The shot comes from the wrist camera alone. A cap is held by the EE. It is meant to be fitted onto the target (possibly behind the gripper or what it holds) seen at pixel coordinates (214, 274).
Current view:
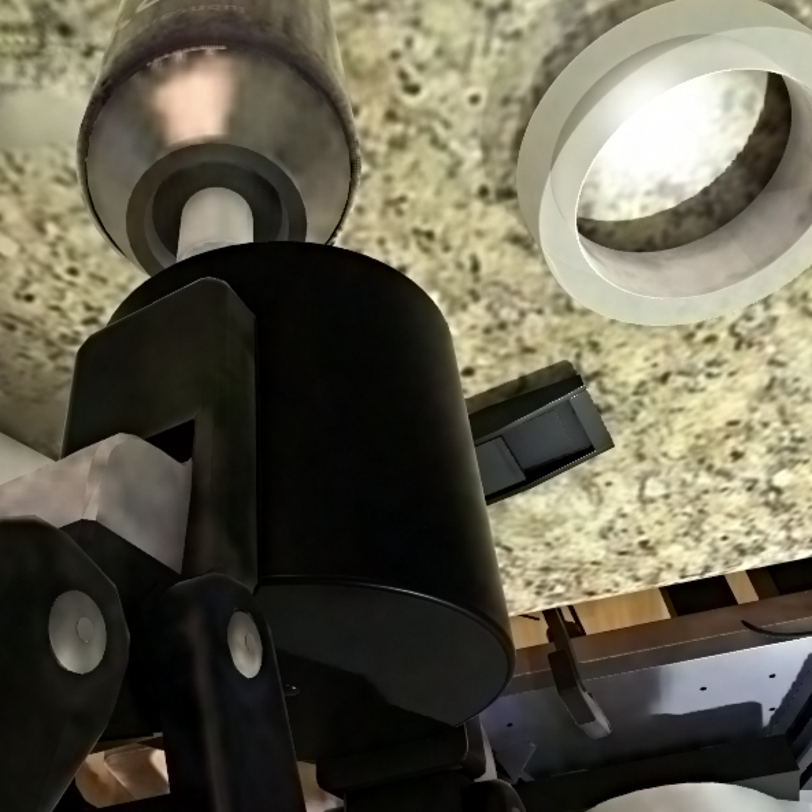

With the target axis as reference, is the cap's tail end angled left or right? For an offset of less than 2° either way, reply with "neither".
neither
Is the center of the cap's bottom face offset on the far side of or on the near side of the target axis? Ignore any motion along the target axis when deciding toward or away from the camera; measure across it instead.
far side
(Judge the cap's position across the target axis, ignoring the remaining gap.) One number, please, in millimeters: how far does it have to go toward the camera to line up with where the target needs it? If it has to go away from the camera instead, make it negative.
+6.6 mm
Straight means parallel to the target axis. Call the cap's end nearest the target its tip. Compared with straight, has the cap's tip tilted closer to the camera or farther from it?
Closer to the camera.
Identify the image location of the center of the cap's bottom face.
[275, 376]
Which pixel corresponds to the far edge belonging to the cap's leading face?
[270, 477]
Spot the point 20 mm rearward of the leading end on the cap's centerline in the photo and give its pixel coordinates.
[280, 490]
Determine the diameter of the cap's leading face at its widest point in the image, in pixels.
356 px
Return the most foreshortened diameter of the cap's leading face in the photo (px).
236 px
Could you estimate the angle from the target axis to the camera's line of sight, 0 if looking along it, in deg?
33°
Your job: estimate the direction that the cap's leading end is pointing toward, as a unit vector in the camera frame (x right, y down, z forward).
[-0.03, -0.78, 0.63]
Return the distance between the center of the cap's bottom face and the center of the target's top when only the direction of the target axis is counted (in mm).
16.6 mm
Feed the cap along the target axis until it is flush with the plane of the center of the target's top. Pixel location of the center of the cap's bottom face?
[273, 310]
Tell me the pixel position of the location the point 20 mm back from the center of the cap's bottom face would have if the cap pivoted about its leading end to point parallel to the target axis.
[279, 473]
